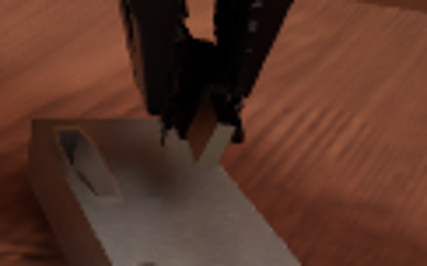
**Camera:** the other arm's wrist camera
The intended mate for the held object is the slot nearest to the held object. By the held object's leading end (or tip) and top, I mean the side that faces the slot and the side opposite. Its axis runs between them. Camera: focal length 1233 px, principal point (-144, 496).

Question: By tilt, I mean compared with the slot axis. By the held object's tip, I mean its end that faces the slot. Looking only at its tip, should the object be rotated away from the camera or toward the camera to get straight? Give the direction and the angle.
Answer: Toward the camera, 14°

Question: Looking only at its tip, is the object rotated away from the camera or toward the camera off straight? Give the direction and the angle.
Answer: Away from the camera, 14°

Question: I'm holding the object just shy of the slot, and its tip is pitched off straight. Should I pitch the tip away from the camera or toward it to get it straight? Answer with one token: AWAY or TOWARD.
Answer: TOWARD

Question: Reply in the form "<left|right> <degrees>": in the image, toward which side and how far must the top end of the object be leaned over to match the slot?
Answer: left 14

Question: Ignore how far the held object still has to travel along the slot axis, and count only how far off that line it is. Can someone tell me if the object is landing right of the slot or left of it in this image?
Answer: It's landing right of it.

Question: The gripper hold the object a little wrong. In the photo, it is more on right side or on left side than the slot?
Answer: Right side
